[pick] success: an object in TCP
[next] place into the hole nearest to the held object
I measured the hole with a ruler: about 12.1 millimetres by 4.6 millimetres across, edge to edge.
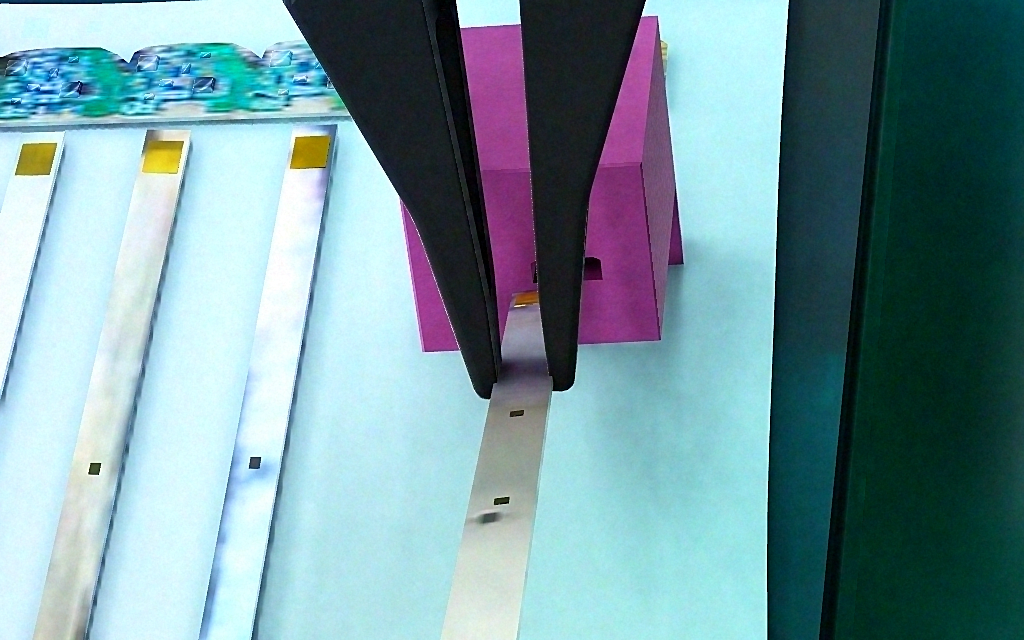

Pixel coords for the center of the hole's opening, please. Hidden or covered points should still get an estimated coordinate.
(566, 270)
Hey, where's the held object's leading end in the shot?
(538, 292)
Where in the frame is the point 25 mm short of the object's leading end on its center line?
(533, 322)
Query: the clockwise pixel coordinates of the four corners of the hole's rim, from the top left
(530, 260), (600, 256), (602, 279), (533, 283)
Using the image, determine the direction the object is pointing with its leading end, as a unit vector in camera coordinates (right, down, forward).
[0.04, -0.20, 0.98]
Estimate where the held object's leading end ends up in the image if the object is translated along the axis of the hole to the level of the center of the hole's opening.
(540, 283)
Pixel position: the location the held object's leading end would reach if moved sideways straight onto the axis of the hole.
(565, 279)
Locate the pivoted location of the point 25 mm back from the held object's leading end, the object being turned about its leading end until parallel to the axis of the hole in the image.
(527, 371)
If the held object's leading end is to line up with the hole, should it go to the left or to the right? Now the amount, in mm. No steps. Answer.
4.1 mm right
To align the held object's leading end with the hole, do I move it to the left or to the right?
right
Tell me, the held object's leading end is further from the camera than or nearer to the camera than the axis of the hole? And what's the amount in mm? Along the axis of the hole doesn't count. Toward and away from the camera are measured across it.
3.5 mm further
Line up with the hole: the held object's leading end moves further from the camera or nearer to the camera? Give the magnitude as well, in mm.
3.5 mm nearer
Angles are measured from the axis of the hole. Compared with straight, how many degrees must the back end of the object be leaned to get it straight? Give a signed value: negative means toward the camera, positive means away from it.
+20°
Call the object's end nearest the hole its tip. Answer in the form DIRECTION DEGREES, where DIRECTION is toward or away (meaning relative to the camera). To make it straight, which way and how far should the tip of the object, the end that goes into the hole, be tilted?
toward 20
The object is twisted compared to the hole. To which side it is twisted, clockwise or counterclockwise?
Counterclockwise
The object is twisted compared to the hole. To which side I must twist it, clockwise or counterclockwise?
Clockwise
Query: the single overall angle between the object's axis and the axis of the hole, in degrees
20
